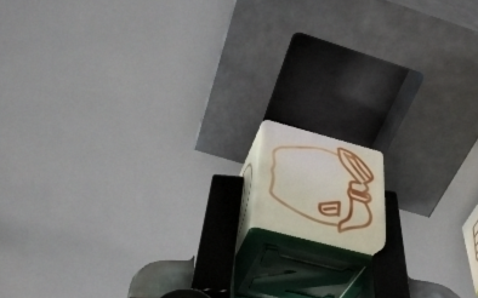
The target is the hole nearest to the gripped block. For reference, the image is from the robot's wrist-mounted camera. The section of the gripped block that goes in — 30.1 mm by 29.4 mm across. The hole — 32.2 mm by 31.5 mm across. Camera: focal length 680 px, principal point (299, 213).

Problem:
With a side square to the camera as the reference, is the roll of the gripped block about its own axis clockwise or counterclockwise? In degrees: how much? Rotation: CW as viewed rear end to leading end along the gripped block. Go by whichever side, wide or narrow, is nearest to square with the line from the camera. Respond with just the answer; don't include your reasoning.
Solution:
17° clockwise
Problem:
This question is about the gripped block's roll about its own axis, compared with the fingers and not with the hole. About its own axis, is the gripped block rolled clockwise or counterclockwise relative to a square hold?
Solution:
Clockwise
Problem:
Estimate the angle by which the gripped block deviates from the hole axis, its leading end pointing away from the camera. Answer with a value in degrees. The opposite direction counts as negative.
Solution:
-12
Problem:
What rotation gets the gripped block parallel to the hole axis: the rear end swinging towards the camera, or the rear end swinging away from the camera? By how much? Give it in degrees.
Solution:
12° towards
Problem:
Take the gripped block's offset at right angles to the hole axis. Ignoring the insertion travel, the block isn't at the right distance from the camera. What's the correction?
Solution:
Bring it closer to the camera.
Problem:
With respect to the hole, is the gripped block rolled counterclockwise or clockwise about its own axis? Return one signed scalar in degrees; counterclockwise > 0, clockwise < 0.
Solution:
-1
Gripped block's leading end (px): (303, 173)
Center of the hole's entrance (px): (336, 110)
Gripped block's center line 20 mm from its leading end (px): (299, 241)
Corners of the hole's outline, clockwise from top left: (294, 30), (426, 73), (372, 179), (254, 144)
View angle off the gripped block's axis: 50°
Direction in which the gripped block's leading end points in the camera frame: [0.05, -0.80, 0.60]
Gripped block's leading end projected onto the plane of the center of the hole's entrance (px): (305, 155)
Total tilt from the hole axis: 12°
